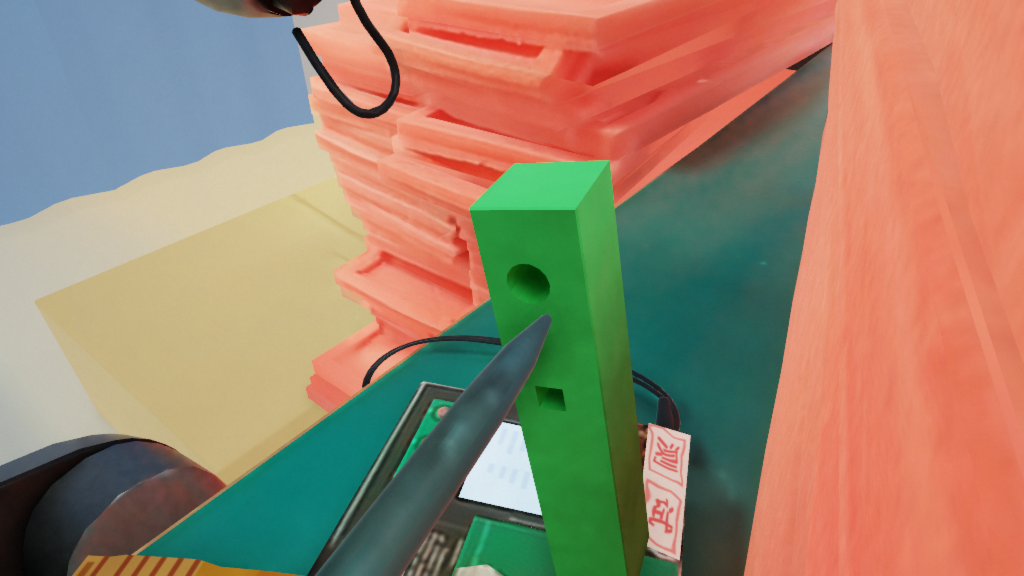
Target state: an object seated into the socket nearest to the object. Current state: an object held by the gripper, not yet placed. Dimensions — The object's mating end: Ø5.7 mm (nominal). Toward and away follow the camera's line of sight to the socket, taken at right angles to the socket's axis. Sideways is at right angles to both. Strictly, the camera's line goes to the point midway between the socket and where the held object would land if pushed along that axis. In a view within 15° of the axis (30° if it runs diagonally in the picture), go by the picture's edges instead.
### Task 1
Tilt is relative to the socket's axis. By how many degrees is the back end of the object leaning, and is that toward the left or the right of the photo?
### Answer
3°, toward the left.

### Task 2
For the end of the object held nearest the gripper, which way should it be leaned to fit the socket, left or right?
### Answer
right

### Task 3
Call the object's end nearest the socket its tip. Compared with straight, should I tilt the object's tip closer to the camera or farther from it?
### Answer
Closer to the camera.

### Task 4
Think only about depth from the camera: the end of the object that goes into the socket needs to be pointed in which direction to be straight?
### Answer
Toward the camera

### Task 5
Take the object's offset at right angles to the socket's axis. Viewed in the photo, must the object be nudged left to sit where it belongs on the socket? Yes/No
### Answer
Yes

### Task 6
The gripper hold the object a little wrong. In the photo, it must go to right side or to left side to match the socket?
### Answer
Left side

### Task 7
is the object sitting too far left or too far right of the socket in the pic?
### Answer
too far right
